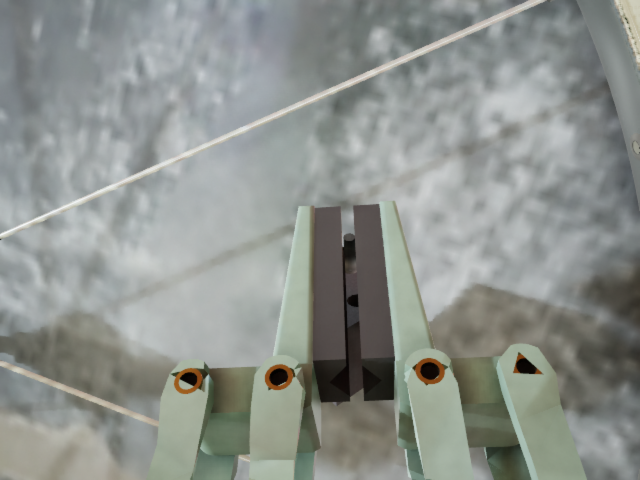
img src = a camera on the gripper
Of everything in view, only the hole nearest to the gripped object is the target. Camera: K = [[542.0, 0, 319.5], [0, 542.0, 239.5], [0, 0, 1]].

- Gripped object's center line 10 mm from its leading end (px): (349, 245)
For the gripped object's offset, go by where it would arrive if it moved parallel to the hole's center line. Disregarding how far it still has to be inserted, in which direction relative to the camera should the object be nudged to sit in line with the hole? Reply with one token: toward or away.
toward
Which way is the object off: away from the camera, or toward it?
away
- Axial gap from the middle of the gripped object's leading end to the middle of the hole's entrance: 1.08 cm
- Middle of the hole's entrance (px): (357, 300)
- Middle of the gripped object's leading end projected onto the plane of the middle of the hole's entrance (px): (352, 296)
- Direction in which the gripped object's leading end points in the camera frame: [0.08, 0.74, 0.67]
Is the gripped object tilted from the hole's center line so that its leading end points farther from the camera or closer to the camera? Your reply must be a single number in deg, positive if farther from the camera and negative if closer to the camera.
13
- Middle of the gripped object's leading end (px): (350, 268)
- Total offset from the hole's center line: 0.29 cm
